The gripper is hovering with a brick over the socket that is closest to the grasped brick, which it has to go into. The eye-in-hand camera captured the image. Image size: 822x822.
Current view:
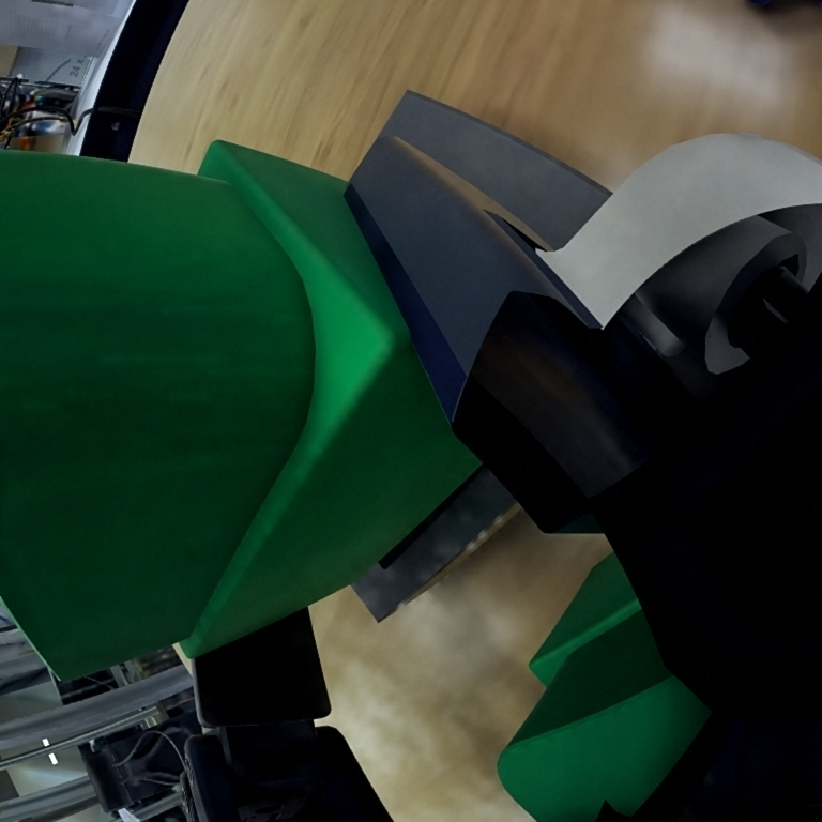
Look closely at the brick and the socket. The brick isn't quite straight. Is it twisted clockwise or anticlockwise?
clockwise
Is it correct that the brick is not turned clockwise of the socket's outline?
No
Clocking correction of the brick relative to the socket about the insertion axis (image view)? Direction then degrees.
CCW 3 deg
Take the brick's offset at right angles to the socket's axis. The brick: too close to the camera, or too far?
Too close
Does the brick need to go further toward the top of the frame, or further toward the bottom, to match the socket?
Further toward the top
